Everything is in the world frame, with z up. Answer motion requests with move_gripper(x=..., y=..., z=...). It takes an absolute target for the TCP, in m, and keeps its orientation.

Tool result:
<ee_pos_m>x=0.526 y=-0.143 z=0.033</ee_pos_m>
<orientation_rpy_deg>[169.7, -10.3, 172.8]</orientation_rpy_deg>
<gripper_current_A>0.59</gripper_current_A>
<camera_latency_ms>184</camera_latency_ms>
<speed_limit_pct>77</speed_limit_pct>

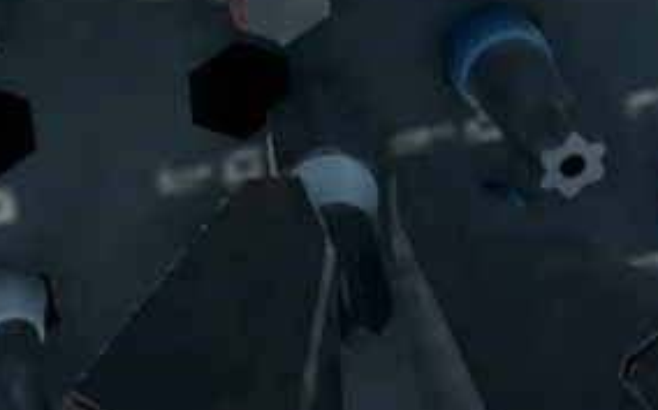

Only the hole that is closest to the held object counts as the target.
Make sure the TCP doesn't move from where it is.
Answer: move_gripper(x=0.526, y=-0.143, z=0.033)

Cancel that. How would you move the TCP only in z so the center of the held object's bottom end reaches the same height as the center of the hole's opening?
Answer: move_gripper(x=0.526, y=-0.143, z=0.030)
